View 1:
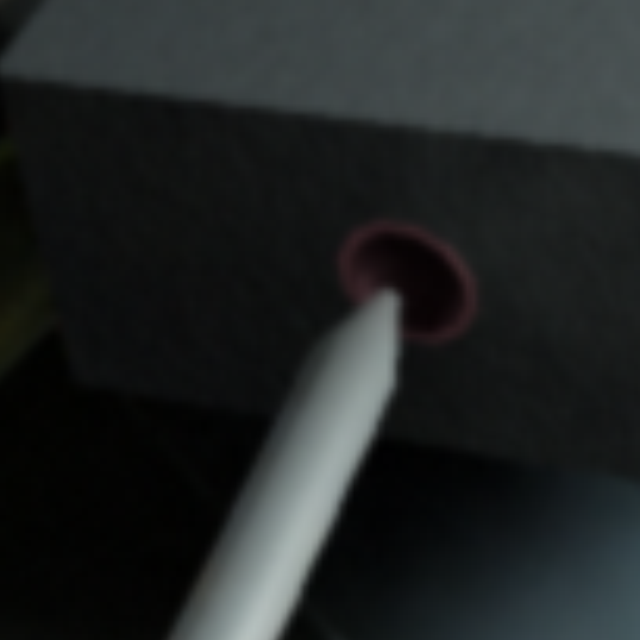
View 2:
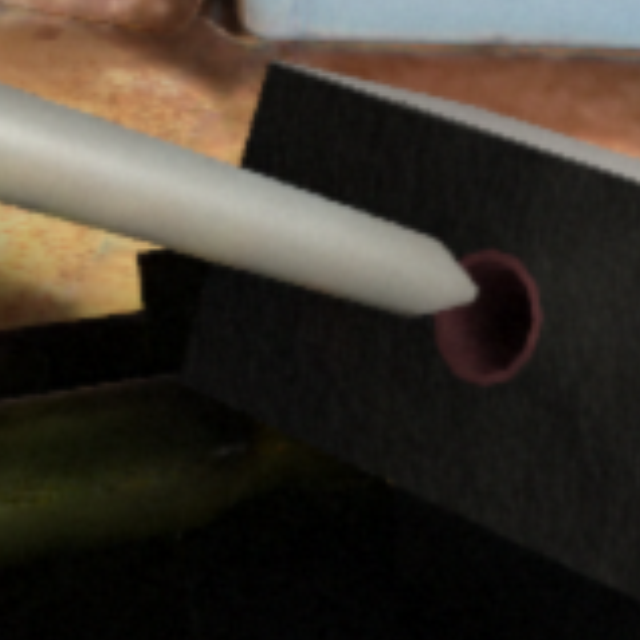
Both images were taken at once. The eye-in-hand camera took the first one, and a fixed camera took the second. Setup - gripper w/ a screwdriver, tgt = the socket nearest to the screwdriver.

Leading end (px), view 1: (385, 299)
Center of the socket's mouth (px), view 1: (407, 283)
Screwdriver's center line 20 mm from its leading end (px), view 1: (295, 482)
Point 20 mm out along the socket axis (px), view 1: (271, 491)
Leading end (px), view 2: (466, 292)
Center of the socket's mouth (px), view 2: (486, 317)
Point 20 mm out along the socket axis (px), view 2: (298, 298)
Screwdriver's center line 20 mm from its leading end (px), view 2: (328, 244)
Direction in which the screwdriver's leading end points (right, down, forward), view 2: [0.38, 0.23, 0.89]
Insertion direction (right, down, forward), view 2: [0.57, 0.15, 0.81]
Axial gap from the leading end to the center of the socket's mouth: 3.7 mm
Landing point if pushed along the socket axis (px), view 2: (498, 295)
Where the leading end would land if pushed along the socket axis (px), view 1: (410, 262)
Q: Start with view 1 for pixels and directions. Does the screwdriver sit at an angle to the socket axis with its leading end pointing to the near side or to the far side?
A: Far side
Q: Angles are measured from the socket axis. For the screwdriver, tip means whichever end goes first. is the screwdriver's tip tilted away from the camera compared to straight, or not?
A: yes
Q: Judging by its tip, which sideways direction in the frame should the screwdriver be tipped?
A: Right
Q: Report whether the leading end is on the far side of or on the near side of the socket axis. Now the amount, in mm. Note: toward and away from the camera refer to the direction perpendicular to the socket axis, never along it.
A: 1.7 mm to the near side
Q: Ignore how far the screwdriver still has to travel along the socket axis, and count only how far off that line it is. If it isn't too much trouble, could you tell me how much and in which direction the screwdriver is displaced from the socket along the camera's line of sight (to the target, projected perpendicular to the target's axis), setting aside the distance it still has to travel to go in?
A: 1.7 mm toward the camera
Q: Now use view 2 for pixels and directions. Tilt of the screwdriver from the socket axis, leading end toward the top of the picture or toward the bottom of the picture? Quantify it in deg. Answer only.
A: 5.4° down
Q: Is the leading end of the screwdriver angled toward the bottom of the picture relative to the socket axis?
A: Yes
